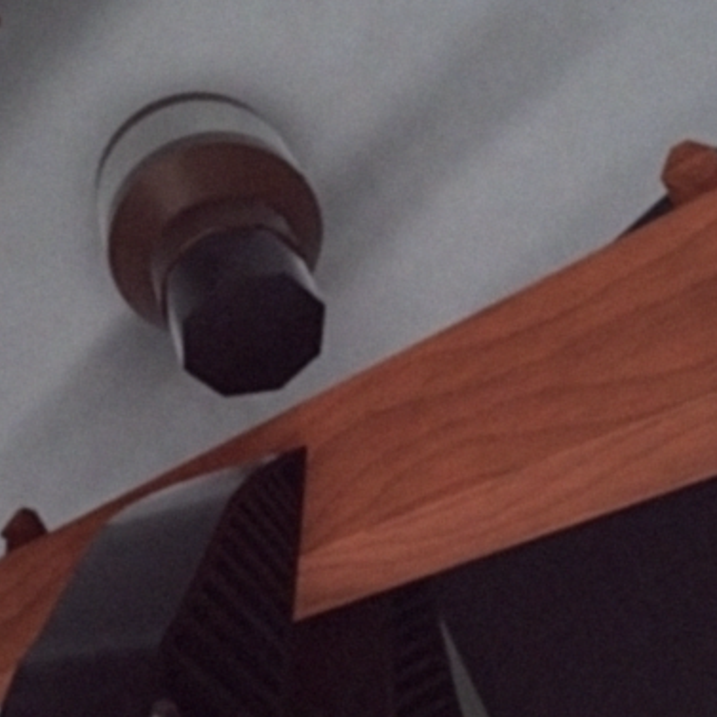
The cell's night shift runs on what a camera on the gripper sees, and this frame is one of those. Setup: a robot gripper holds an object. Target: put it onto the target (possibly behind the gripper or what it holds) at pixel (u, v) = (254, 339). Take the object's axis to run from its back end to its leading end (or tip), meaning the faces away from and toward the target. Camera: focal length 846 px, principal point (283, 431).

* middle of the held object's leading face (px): (274, 373)
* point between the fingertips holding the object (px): (280, 490)
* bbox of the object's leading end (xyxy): [13, 133, 699, 515]
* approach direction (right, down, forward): [-0.26, -0.65, 0.71]
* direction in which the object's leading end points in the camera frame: [-0.08, -0.85, 0.52]
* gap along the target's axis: 24.0 mm
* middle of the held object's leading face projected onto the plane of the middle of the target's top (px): (244, 300)
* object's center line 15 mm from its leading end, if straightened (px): (297, 429)
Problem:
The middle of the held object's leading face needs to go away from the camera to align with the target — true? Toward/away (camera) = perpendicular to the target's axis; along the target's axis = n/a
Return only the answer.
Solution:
yes
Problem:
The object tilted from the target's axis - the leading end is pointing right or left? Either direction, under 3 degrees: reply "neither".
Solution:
right
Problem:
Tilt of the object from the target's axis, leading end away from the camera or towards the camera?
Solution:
towards
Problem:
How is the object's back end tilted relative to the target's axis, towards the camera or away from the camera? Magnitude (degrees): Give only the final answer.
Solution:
away, 12.8 degrees
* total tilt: 18.9 degrees
